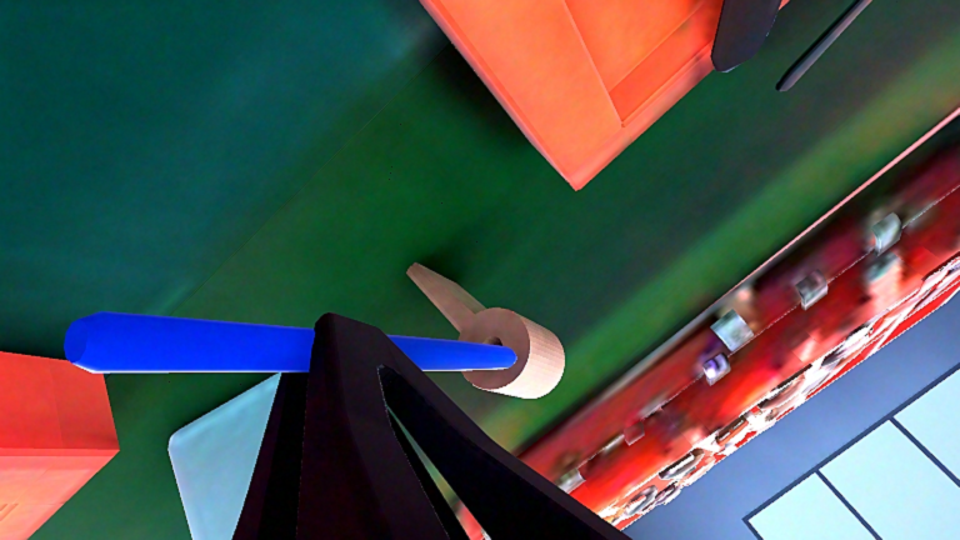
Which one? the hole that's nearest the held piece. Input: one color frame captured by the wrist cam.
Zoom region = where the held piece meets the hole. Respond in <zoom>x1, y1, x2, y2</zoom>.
<zoom>470, 290, 600, 420</zoom>
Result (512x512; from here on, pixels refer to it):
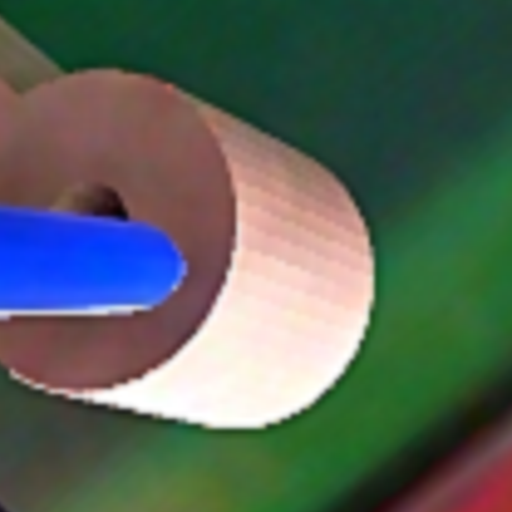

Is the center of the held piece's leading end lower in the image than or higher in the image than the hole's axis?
lower

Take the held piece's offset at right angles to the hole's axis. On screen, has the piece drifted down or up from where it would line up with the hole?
Down

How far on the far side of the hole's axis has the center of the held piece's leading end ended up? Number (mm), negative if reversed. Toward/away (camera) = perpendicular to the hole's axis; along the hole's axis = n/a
-9.4

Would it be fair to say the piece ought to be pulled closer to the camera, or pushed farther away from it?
pushed

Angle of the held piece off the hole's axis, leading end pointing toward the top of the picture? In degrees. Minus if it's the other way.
7

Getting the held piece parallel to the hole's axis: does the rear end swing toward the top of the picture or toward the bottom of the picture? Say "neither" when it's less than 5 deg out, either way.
up

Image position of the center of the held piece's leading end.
(167, 267)

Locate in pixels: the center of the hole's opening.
(87, 227)

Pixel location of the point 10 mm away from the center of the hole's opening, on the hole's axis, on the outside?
(30, 207)

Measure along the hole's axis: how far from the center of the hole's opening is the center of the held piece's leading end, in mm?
2.9 mm

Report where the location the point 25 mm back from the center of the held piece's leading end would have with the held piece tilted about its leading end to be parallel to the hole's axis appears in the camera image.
(17, 214)

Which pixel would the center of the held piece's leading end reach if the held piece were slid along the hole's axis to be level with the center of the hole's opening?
(182, 272)
